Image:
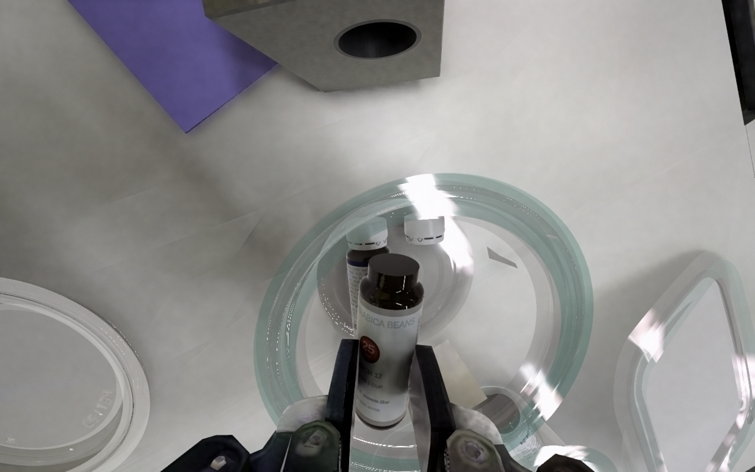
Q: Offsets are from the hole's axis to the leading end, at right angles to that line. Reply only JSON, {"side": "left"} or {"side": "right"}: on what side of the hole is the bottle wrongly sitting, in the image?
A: {"side": "right"}
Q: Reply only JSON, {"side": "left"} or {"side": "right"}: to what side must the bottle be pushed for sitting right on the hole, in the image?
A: {"side": "left"}
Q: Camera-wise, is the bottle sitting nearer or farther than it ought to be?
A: nearer
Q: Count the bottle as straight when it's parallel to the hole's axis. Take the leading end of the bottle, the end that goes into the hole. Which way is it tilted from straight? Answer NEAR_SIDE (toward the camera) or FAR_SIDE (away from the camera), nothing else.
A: NEAR_SIDE
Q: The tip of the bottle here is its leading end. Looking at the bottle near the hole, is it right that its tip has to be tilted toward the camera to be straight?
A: No
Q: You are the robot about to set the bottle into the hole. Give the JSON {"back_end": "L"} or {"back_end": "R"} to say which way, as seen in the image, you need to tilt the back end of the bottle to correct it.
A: {"back_end": "R"}
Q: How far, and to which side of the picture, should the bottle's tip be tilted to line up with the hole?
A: 8.3° to the left
